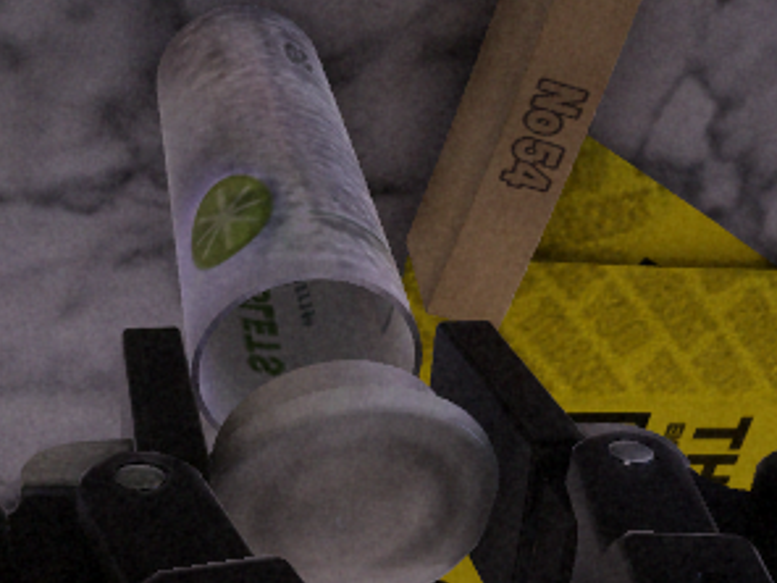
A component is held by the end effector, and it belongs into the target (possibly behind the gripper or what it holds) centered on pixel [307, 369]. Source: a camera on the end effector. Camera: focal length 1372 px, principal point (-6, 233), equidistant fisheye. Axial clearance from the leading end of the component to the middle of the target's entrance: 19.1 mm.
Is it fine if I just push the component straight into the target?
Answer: No. Tilt the component's tail end 3.9° closer to the camera, pivoting on its leading end. Move the component 0.7 mm left and 3.4 mm farther from the camera. Then guide it straight in.
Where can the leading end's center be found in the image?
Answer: (330, 450)
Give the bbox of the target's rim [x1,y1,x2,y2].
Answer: [198, 278, 413, 451]
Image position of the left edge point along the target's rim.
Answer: (199, 393)
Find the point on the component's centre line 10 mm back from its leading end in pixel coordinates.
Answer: (345, 515)
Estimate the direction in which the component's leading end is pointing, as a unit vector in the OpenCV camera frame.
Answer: [0.01, -0.59, 0.81]
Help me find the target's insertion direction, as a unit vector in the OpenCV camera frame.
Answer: [0.05, -0.54, 0.84]
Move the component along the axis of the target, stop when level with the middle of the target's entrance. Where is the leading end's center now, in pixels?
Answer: (308, 348)
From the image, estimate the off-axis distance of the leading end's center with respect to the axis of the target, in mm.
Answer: 3.4 mm
